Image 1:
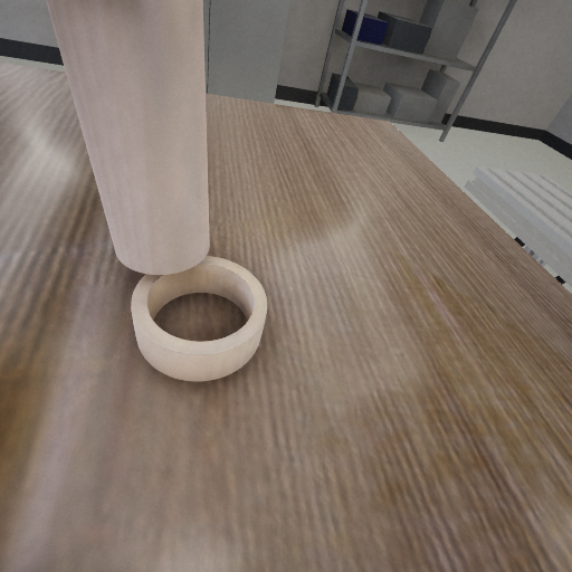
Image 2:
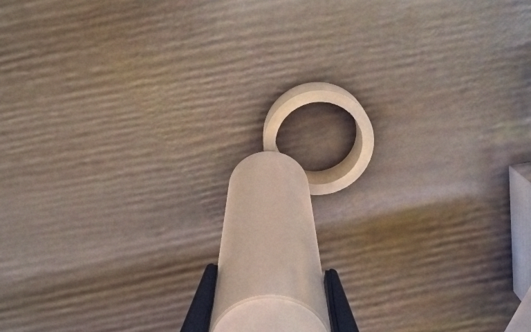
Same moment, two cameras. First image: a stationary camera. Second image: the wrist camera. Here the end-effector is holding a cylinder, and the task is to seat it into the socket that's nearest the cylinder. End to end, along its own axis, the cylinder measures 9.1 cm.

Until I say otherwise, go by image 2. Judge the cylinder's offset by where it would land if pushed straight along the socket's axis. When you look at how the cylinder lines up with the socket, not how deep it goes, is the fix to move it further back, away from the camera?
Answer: No

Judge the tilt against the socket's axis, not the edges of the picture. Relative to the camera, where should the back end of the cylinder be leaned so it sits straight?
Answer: Toward the camera

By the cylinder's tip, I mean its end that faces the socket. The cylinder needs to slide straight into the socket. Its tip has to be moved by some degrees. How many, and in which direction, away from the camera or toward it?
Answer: 3 degrees, away from the camera.

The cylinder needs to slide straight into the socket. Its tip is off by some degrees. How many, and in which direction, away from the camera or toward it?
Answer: 3 degrees, toward the camera.

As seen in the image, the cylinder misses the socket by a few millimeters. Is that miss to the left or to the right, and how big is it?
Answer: To the left, 21.2 mm
